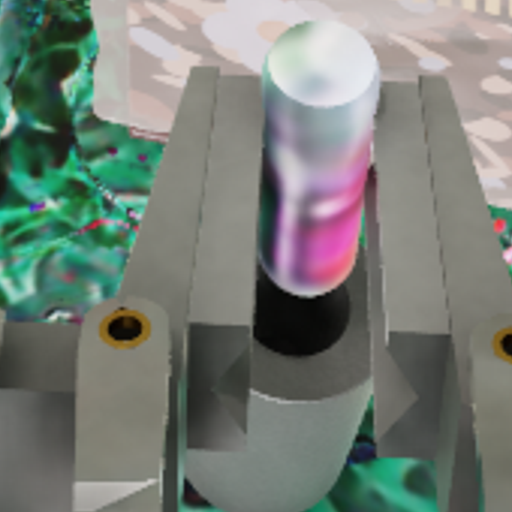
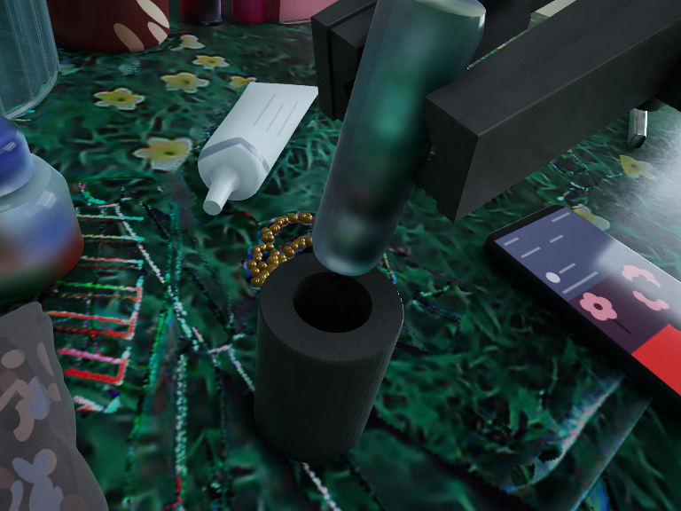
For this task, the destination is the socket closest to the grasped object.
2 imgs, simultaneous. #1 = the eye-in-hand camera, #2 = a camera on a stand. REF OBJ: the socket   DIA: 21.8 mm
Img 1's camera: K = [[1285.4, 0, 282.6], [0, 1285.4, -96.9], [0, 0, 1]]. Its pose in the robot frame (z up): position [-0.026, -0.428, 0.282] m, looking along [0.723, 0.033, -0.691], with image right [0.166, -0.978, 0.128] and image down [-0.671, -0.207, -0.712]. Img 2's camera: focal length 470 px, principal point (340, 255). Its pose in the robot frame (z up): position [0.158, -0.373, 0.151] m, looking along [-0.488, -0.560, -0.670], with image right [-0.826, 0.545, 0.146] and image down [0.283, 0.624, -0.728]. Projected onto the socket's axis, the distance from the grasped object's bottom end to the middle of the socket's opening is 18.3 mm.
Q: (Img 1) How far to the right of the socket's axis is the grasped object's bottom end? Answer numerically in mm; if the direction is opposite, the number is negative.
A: -0.2

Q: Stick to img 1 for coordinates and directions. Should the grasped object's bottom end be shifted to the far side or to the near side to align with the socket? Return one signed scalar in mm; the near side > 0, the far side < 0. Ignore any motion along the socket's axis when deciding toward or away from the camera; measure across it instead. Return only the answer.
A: -0.5

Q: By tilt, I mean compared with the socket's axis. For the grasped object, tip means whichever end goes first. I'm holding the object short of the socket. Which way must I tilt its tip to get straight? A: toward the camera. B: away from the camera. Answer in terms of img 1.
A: A

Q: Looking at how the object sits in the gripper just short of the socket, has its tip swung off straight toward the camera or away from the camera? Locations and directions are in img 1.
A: Its tip has swung 4° away from the camera.

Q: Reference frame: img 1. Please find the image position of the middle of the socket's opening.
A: (294, 303)

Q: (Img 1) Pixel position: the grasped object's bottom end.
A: (306, 255)

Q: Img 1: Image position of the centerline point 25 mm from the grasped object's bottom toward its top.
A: (312, 182)

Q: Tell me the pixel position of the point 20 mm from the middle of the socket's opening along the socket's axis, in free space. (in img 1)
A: (309, 248)

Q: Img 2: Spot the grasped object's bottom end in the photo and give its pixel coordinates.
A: (345, 251)

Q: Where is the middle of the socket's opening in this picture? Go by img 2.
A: (332, 300)

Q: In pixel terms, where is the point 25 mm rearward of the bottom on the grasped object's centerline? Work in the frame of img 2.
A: (375, 168)

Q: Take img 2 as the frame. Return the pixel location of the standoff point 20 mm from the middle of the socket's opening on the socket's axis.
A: (343, 245)

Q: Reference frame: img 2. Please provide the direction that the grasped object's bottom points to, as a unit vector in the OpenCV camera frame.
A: [-0.24, 0.68, 0.69]

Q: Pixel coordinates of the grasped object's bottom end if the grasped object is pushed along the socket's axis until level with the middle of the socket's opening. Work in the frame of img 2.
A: (334, 300)

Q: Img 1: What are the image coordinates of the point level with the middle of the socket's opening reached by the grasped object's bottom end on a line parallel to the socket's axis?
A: (293, 305)
